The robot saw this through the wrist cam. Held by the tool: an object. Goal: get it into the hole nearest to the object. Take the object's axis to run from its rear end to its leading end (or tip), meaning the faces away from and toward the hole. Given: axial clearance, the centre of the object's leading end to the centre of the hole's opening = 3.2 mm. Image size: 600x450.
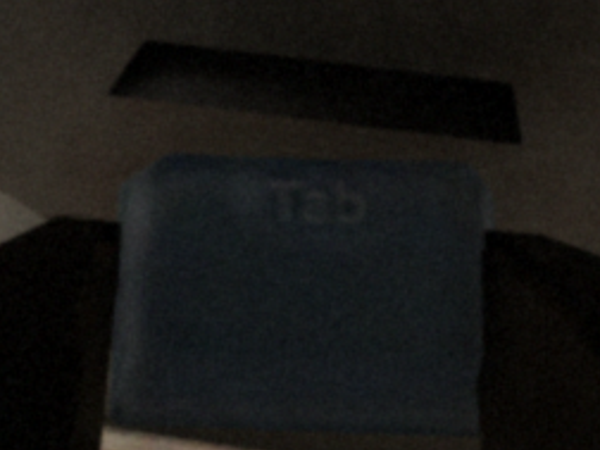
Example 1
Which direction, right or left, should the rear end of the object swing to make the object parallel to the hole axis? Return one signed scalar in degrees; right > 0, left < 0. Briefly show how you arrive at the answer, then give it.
Leading end at (310, 166)
10 mm back along its center line: (311, 302)
If it were straight, that would be at (296, 301)
The difference has a component of 14.7 px right
At about 14.49 px/mm, that's 14.7 / 14.49 = 1.0 mm
Its rear end leans asin(1.0 / 10) = 6° that way, so its leading end points left
Final answer: -6
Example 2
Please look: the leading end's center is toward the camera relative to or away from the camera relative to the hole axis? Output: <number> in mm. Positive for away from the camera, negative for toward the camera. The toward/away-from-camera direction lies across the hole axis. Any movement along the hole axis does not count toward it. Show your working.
Leading end at (310, 166), hole at (319, 92)
Gap along the axis ≈ 3.2 mm
Pushed straight in, it lands at (314, 124)
Its miss has a component of 32.1 px away from the camera
Scale that way ≈ 4.95 px/mm
Offset = 32.1 / 4.95 = 6.5 mm
Final answer: 6.5
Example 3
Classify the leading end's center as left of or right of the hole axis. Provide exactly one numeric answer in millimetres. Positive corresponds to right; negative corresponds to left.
-0.1
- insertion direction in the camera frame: [0.14, -0.93, 0.34]
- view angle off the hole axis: 69 degrees
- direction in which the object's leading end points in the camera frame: [0.04, -0.93, 0.36]
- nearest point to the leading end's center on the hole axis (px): (314, 136)
